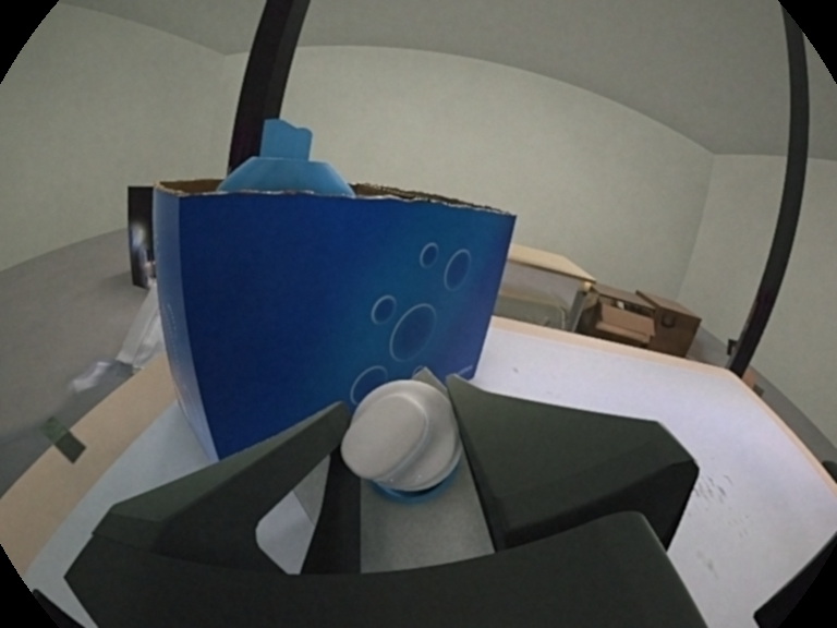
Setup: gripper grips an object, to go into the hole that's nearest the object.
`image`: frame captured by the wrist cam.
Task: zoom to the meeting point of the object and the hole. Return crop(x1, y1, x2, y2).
crop(330, 340, 550, 560)
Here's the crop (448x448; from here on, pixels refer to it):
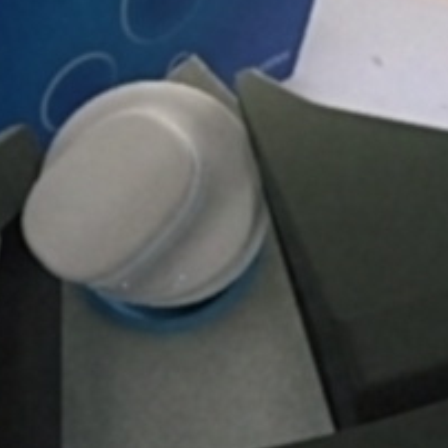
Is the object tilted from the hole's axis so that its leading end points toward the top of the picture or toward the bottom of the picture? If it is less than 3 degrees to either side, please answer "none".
none
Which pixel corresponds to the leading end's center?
(165, 203)
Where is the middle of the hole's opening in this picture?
(159, 231)
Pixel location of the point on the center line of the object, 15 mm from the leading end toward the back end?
(142, 185)
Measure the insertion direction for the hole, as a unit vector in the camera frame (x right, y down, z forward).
[0.19, 0.54, 0.82]
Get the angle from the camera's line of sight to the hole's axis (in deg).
16
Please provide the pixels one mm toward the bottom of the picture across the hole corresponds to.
4.9
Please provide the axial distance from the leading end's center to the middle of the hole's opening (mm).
24.8
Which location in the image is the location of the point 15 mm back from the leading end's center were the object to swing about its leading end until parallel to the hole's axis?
(142, 183)
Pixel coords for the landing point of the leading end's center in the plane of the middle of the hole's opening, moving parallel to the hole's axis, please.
(192, 227)
